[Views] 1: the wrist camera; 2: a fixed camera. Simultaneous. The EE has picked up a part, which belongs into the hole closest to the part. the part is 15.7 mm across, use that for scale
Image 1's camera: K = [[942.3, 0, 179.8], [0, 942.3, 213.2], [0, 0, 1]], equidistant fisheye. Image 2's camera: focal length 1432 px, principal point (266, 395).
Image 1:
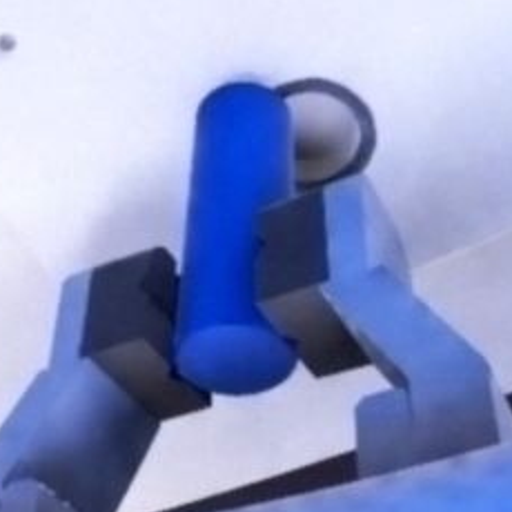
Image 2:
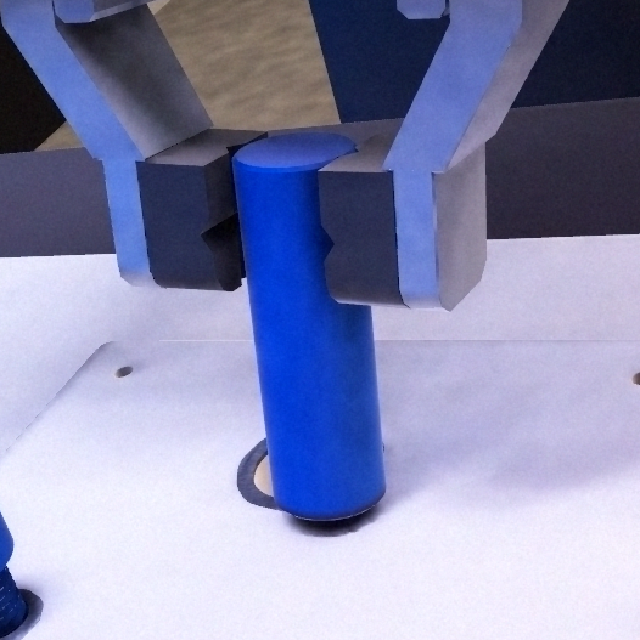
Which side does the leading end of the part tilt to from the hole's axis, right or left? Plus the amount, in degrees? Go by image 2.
10° left
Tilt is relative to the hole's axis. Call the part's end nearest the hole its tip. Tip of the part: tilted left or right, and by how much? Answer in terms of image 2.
Left by 10°
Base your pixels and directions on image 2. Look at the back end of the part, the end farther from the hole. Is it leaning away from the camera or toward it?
Away
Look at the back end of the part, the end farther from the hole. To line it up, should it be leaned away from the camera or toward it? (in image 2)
Toward it
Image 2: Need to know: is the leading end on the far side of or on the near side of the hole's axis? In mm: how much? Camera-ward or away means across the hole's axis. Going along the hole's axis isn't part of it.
11.7 mm to the near side
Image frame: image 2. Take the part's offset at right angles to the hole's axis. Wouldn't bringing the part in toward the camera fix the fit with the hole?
No
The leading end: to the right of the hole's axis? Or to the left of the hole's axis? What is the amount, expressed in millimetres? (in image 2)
1.5 mm right
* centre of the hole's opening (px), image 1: (309, 138)
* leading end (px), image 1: (243, 119)
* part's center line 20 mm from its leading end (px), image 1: (241, 203)
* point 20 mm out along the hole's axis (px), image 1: (316, 202)
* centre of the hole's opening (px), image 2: (309, 462)
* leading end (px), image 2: (330, 493)
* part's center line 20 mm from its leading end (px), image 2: (316, 362)
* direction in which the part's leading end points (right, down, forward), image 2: [0.11, 0.90, 0.43]
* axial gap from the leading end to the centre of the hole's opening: 1.9 mm
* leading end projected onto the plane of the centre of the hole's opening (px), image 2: (333, 503)
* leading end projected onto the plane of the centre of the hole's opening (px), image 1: (243, 114)
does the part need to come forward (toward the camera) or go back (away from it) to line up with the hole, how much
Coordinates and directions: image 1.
back, 5.2 mm
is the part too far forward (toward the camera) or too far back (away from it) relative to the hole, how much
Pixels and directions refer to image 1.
too far forward, 5.2 mm
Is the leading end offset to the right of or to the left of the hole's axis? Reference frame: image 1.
left
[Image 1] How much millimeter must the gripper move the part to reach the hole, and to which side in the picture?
10.6 mm to the right
